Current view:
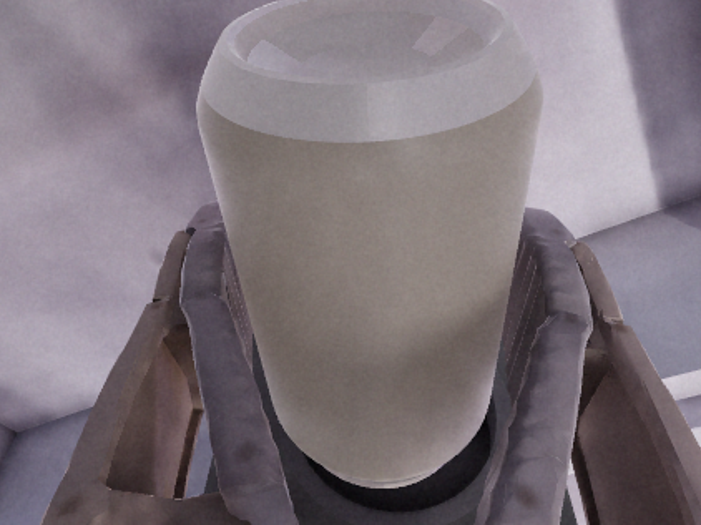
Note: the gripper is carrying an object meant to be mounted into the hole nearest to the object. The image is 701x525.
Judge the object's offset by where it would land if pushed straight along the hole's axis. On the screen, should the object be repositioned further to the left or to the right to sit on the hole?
It should be repositioned further to the right.

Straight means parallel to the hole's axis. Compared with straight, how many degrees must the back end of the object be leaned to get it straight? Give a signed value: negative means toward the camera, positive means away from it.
-2°

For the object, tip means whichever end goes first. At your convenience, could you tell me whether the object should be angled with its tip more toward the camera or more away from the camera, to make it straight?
Away

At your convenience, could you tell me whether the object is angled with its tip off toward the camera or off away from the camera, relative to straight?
Toward

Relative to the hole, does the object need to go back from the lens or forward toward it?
Back from the lens, 7.1 mm.
